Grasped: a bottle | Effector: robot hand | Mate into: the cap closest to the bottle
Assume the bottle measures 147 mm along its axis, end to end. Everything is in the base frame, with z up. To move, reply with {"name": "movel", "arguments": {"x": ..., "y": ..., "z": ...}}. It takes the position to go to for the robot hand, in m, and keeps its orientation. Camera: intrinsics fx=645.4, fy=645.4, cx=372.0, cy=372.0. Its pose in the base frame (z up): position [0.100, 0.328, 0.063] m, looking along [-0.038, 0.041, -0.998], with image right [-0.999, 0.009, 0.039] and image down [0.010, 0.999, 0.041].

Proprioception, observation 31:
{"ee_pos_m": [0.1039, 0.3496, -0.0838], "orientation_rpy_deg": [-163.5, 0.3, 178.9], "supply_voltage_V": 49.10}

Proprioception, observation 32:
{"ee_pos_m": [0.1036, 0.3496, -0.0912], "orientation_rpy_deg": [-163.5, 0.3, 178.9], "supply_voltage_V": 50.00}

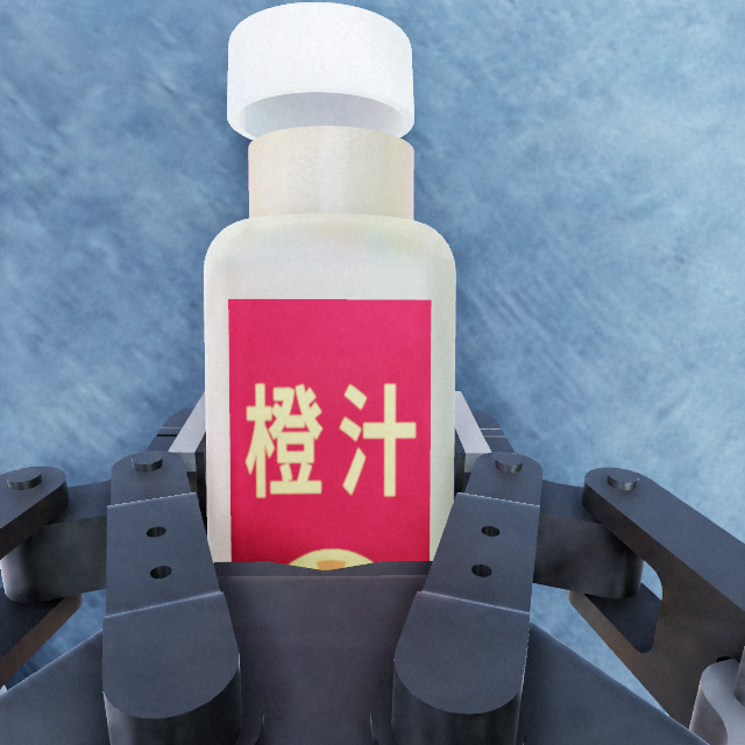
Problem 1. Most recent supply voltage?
50.00 V

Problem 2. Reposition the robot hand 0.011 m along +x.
{"name": "movel", "arguments": {"x": 0.1146, "y": 0.3496, "z": -0.0912}}

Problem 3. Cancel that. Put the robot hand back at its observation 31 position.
{"name": "movel", "arguments": {"x": 0.1039, "y": 0.3496, "z": -0.0838}}
